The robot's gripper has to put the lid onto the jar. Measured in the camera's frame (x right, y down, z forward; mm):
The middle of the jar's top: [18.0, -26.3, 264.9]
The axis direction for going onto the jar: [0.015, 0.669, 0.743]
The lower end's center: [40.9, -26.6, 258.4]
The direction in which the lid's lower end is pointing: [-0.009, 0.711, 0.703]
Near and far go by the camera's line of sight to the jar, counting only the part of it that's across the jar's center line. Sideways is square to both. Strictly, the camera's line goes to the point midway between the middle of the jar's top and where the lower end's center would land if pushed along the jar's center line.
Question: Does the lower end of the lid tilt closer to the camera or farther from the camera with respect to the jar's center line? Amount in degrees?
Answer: 3° closer
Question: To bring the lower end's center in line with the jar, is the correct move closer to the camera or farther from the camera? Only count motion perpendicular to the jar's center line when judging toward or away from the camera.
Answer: farther
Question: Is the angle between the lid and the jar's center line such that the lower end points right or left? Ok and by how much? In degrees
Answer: 1° left
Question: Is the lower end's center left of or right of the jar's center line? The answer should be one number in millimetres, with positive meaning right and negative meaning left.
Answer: 23
